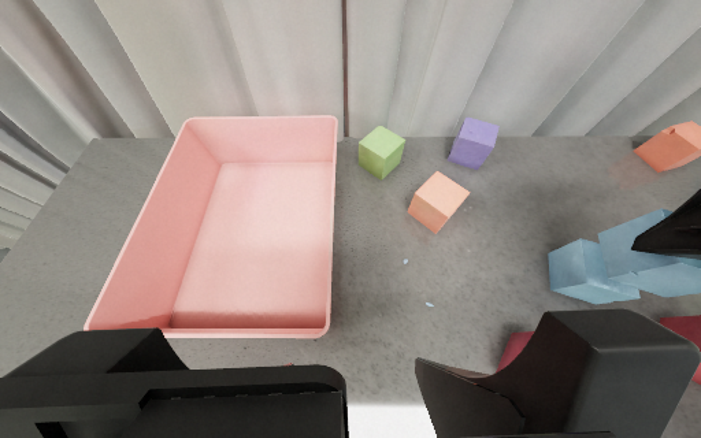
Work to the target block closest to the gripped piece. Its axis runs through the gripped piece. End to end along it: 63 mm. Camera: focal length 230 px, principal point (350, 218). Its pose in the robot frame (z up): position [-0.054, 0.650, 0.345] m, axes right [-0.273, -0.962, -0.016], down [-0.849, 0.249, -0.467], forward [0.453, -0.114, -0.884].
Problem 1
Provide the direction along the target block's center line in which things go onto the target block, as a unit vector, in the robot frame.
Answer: [0.00, 0.00, -1.00]
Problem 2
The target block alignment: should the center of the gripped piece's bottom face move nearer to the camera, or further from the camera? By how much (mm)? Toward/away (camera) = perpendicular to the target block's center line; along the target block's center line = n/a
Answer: 12.2 mm further
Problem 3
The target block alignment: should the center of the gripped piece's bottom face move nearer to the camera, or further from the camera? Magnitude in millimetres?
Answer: 12.2 mm further
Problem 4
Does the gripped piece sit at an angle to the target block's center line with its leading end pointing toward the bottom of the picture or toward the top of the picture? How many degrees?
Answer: 1° up
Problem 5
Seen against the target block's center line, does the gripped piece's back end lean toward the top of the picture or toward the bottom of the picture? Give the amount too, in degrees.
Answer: 1° down
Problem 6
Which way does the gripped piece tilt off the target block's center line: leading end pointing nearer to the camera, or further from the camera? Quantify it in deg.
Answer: 5° nearer
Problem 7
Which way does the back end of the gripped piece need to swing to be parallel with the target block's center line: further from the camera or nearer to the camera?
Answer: Nearer
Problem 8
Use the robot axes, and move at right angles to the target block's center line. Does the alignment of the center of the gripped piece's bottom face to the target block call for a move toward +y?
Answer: No
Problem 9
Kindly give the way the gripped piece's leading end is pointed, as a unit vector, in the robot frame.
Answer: [0.03, 0.08, -1.00]
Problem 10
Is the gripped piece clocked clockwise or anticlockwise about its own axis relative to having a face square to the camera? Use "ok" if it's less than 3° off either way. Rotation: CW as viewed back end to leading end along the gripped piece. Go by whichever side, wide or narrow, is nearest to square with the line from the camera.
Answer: Clockwise
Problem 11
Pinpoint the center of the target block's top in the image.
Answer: (609, 266)
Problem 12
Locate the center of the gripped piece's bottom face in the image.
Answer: (629, 263)
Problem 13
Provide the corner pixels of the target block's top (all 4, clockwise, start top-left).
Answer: (580, 238), (629, 250), (641, 298), (586, 283)
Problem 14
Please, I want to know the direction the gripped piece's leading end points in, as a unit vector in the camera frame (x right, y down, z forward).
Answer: [-0.07, 0.46, 0.88]
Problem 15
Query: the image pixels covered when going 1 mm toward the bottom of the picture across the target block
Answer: 0.9
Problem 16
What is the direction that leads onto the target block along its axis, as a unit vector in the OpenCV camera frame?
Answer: [0.02, 0.47, 0.88]
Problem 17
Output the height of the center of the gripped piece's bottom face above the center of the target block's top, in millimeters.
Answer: 32.2
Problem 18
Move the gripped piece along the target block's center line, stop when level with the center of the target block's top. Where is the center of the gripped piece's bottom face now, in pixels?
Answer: (602, 271)
